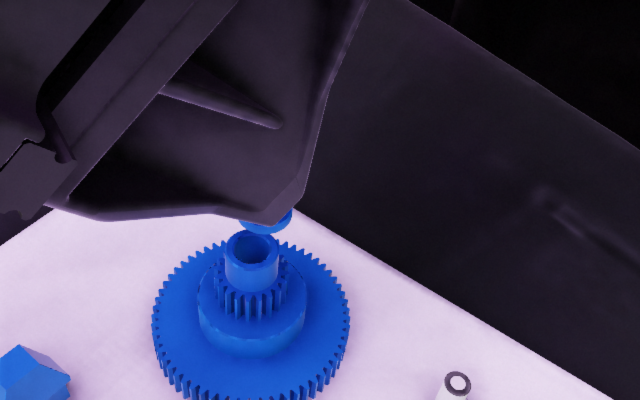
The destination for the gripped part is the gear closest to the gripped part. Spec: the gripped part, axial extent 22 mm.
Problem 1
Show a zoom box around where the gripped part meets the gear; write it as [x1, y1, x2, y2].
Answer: [170, 190, 300, 320]
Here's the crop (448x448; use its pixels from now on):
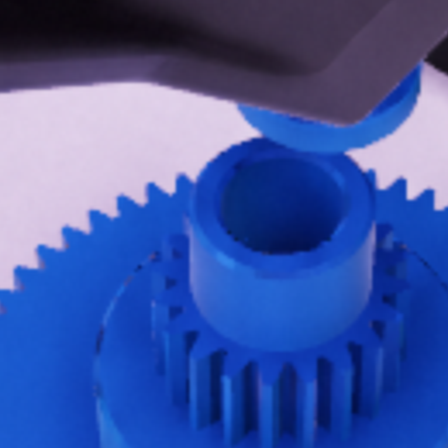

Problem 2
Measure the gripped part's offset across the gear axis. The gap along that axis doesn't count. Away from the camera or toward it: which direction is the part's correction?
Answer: Away from the camera.

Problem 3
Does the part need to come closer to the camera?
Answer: No.

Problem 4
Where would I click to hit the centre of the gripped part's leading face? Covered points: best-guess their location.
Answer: (325,83)

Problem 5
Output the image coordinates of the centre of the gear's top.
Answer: (282,201)

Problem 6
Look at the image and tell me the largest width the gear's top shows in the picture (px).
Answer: 188

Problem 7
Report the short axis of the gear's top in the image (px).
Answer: 146

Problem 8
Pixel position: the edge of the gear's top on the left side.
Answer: (187,199)

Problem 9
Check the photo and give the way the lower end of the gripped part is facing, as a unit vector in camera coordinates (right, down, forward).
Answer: [-0.09, 0.67, 0.74]

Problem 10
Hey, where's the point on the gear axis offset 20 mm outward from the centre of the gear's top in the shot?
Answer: (284,33)

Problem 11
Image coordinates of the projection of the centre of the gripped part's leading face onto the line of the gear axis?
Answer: (284,70)

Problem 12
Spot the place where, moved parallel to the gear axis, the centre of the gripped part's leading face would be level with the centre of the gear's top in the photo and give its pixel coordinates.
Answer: (320,212)
